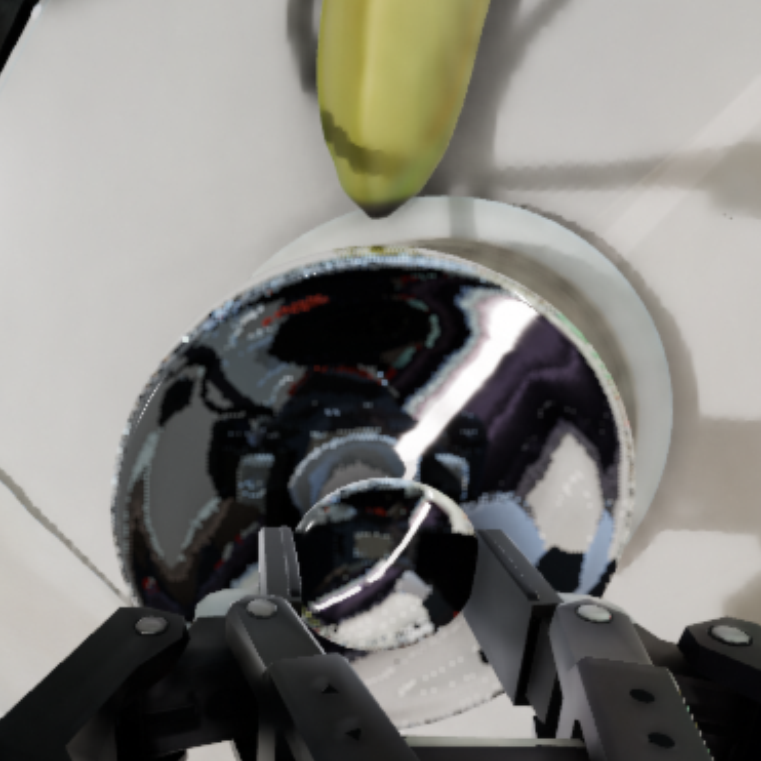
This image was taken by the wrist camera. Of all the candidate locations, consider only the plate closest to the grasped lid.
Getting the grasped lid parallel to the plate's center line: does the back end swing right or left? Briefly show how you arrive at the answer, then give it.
Leading end at (358, 504)
30 mm back along its center line: (375, 553)
If it were straight, that would be at (364, 554)
The difference has a component of 11.1 px right
At about 4.4 px/mm, that's 11.1 / 4.4 = 2.5 mm
Its back end leans asin(2.5 / 30) = 5° that way, so its leading end points left
=> left
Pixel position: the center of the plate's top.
(414, 455)
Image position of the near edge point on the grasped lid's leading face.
(297, 258)
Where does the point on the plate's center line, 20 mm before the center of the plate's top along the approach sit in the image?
(422, 477)
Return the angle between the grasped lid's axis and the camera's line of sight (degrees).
23
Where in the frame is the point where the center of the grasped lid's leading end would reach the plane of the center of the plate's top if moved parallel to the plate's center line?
(353, 454)
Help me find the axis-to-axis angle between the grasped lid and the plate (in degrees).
5
